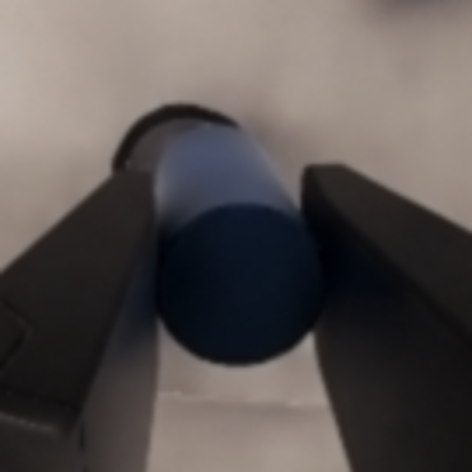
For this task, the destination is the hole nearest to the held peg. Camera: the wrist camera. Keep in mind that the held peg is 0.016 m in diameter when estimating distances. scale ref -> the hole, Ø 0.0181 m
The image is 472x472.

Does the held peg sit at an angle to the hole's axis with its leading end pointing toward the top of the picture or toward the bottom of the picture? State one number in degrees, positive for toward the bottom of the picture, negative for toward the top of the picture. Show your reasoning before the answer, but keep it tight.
Leading end at (214, 180)
30 mm back along its center line: (228, 236)
If it were straight, that would be at (225, 207)
The difference has a component of 29.4 px toward the bottom of the picture
At about 9.01 px/mm, that's 29.4 / 9.01 = 3.3 mm
Its back end leans asin(3.3 / 30) = 6° that way, so its leading end points toward the top of the picture
So: -6
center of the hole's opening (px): (186, 179)
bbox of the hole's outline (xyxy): [124, 118, 247, 239]
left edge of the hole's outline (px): (124, 179)
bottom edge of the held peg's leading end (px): (214, 235)
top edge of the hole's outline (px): (186, 117)
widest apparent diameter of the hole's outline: 124 px
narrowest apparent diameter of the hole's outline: 121 px
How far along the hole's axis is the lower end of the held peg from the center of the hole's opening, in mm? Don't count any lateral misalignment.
Can't tell exactly from nearly end-on: roughly 6 to 22 mm. A look from the side would settle it.
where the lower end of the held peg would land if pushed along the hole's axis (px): (211, 173)
